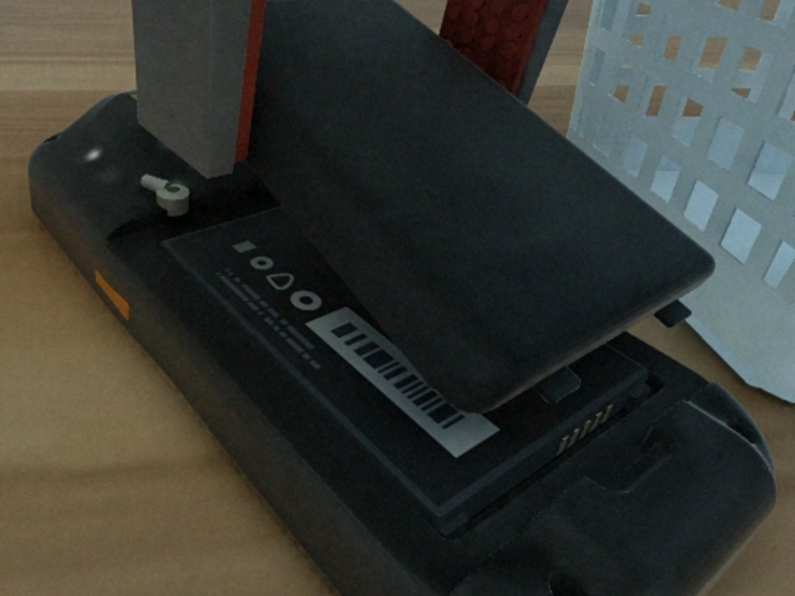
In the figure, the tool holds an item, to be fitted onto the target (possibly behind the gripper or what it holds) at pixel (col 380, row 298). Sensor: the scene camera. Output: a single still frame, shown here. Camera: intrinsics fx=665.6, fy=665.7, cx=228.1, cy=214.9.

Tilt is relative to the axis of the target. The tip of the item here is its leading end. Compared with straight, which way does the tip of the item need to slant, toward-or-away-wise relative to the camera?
Toward the camera
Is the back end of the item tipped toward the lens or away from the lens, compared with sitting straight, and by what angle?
Toward the lens, 9°
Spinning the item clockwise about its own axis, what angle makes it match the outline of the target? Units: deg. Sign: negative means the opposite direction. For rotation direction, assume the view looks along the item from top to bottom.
0
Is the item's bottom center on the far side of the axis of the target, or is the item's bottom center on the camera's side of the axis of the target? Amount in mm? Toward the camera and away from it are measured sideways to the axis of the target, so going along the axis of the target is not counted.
far side, 11 mm
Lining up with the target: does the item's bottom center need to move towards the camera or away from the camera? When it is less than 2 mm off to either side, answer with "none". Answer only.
towards
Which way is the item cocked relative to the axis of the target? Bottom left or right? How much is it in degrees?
left, 15°
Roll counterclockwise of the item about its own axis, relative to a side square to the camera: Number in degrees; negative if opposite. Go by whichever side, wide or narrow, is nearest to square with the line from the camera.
-29
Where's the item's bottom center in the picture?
[417, 156]
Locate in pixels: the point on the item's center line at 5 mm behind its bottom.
[430, 134]
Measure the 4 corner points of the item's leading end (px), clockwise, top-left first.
[139, 31], [386, 13], [725, 294], [481, 450]
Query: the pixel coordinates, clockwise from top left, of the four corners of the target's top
[155, 240], [349, 183], [656, 370], [440, 522]
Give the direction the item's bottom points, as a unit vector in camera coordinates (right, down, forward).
[-0.25, 0.70, 0.67]
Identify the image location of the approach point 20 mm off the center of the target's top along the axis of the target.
[401, 203]
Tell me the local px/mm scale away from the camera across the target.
3.2
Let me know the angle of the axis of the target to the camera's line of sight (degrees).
54°
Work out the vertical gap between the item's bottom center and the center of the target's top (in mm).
24 mm
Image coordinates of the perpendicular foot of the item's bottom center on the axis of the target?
[406, 181]
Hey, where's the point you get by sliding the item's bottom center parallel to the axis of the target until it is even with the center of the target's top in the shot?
[392, 268]
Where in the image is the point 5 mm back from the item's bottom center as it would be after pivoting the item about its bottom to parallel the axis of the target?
[423, 130]
